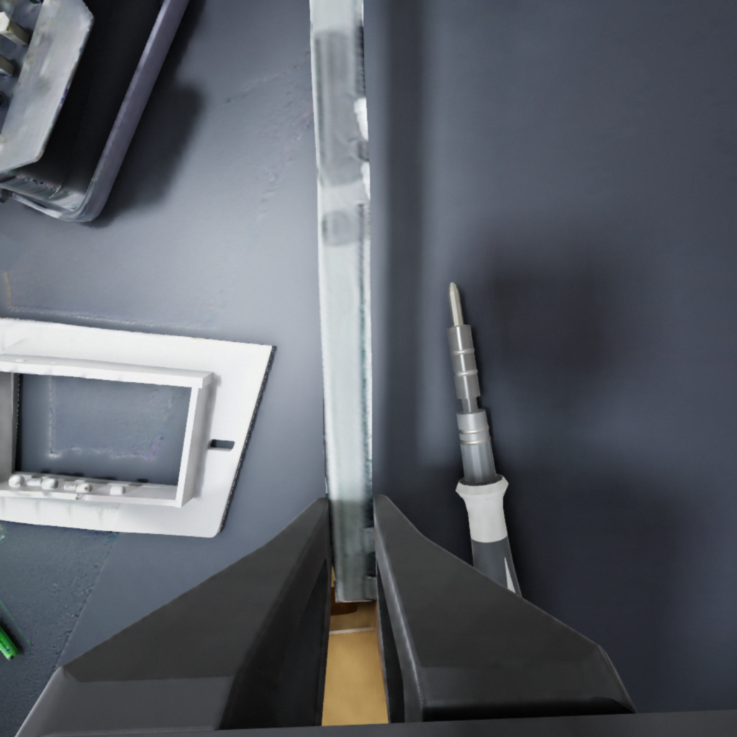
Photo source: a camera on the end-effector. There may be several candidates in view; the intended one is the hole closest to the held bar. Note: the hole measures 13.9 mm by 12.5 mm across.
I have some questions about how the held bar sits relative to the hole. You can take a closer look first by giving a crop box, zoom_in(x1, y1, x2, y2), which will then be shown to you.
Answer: zoom_in(180, 420, 440, 680)
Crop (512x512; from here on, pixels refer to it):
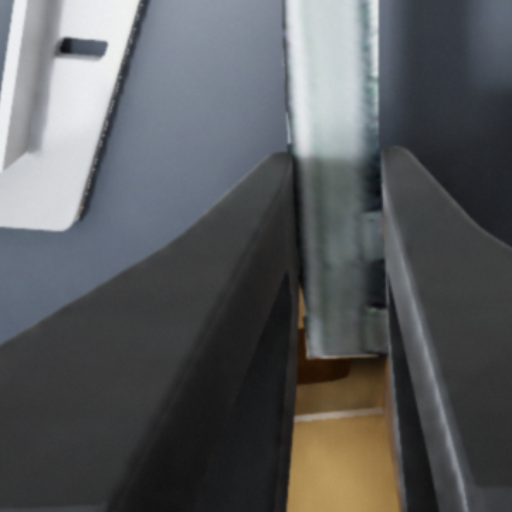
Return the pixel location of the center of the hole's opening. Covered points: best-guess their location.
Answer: [304, 354]
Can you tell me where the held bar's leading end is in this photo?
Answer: [346, 334]
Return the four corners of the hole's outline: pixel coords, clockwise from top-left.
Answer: [265, 331], [357, 321], [348, 380], [245, 390]
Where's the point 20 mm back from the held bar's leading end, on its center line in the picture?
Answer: [341, 184]
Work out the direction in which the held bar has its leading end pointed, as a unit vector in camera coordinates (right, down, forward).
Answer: [0.03, 0.99, 0.15]
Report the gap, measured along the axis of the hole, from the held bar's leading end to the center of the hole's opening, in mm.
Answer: 2
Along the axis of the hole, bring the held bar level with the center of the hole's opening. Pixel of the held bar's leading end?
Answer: [349, 347]
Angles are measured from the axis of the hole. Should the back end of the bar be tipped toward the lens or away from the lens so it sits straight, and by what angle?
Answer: Away from the lens, 5.0°
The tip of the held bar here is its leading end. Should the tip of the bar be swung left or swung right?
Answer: It should be swung right.
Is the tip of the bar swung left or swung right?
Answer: It's swung left.
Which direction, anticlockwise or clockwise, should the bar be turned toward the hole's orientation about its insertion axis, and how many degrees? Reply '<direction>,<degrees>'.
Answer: clockwise,5.6
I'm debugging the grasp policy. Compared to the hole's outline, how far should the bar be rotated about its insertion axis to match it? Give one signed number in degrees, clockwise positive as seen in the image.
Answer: 5.6°
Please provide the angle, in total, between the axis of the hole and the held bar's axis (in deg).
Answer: 7.7
